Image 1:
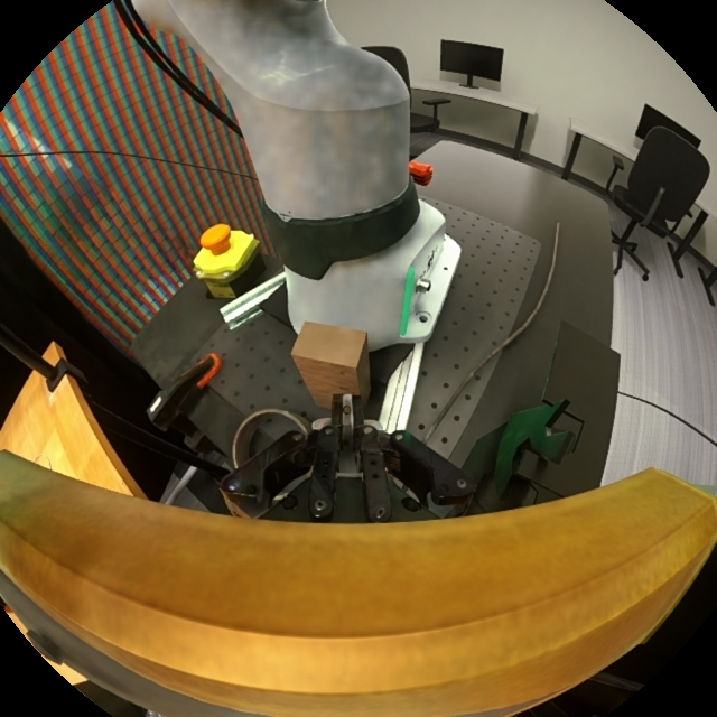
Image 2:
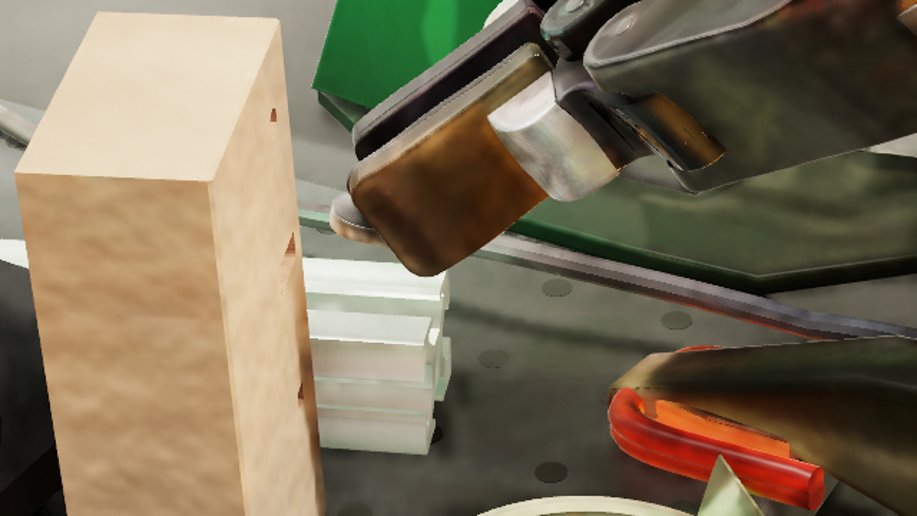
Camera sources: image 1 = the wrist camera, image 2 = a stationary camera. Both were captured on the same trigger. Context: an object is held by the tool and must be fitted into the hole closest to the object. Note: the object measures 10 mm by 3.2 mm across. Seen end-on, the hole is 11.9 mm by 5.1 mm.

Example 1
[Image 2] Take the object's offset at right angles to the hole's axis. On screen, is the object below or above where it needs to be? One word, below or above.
above
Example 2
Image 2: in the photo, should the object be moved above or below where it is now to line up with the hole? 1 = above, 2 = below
2
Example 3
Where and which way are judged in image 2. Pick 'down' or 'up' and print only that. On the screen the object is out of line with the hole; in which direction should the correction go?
down
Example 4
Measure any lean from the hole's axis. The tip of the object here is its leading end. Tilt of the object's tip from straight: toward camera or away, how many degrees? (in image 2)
Toward, 19°
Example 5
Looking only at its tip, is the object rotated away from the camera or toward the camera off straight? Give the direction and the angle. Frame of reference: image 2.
Toward the camera, 19°
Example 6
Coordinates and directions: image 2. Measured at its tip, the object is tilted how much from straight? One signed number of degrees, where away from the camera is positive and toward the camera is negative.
-19°
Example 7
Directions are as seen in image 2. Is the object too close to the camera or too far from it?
Too close
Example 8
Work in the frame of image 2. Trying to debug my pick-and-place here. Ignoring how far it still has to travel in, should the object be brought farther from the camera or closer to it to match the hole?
Farther
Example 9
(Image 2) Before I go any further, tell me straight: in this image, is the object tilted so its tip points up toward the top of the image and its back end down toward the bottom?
Yes
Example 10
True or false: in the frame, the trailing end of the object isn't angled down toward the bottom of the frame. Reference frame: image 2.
False
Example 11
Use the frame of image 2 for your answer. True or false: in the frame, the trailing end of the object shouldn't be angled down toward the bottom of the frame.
True
